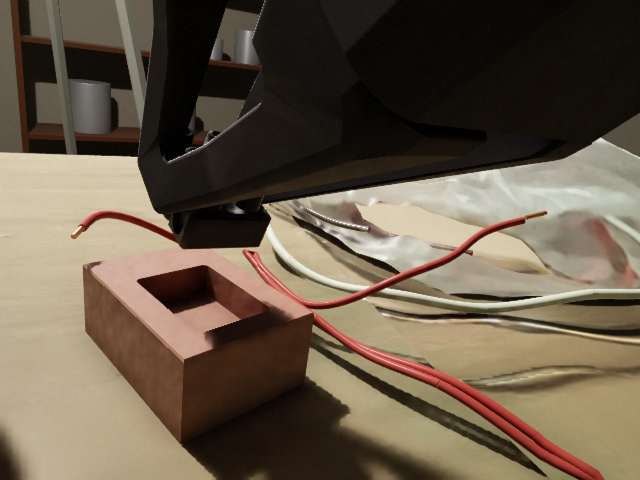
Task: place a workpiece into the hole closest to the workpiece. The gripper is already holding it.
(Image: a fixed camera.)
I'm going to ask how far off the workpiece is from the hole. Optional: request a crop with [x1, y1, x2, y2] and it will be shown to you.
[130, 130, 380, 380]
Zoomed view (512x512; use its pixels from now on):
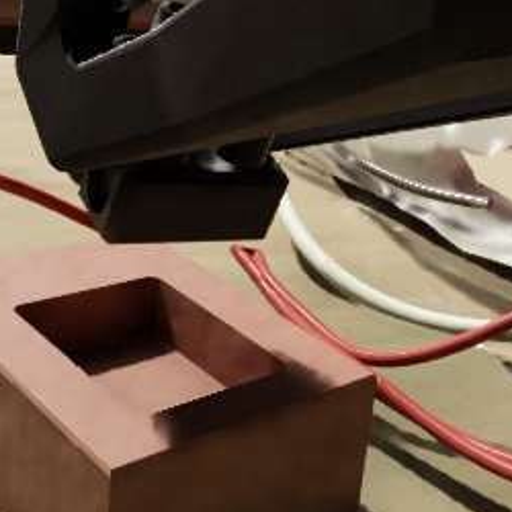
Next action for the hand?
Tilt the workpiece's top 13.1° to the left and 14.2° away from the viewer, pivoting on its bottom. Turn it 8.0° anticlockwise, as seen from its top. Shift the workpiece 2 mm to the right and 3 mm away from the viewer. Then guide it straight in.
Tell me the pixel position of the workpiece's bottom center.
(141,167)
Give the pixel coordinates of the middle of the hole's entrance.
(147,336)
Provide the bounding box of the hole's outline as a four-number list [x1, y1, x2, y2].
[8, 274, 292, 418]
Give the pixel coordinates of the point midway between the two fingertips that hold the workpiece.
(132,114)
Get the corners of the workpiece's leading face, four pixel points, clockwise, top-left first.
(19,92), (171,103), (268,246), (101,251)
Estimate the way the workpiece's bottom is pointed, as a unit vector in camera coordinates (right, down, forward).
[-0.39, 0.78, 0.49]
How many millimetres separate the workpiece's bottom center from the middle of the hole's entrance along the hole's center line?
25 mm
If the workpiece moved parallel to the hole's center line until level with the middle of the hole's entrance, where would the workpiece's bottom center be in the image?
(132,345)
